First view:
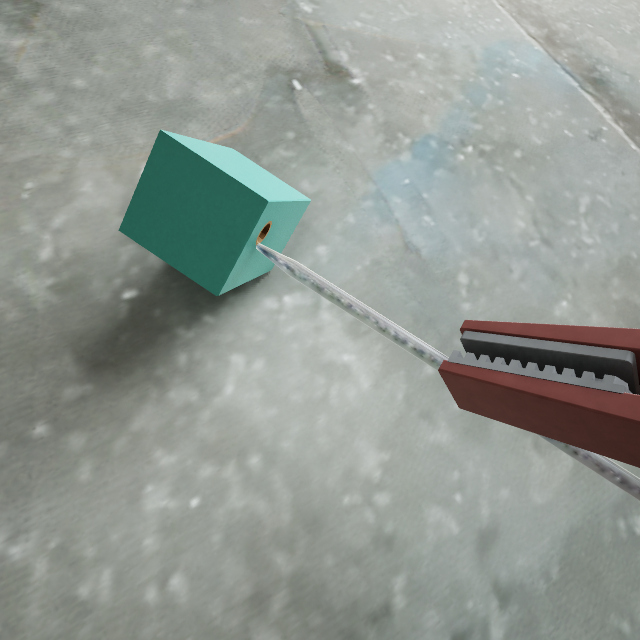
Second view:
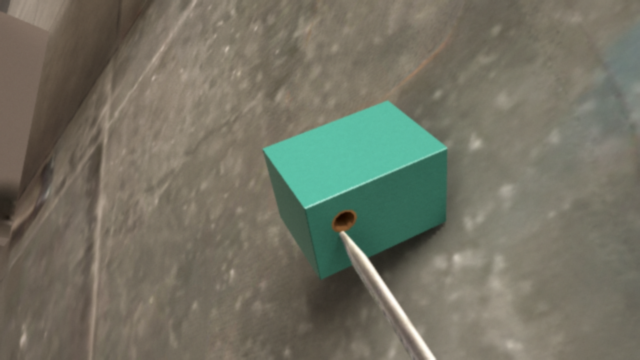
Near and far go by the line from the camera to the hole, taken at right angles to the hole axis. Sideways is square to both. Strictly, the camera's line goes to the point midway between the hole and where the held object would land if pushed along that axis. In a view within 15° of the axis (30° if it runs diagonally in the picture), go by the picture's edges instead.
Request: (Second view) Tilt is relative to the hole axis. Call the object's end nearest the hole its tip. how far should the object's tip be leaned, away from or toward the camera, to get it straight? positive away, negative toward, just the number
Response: -3.3°
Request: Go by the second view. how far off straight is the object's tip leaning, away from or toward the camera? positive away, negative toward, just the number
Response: +3.3°
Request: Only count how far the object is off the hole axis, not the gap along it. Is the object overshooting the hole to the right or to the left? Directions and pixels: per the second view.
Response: left
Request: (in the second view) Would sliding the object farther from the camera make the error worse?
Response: Yes
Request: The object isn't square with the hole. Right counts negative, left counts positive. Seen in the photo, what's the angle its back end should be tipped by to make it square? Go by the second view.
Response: -2.7°
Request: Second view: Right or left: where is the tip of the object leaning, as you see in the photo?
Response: right
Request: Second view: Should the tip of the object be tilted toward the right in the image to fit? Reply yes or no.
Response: no
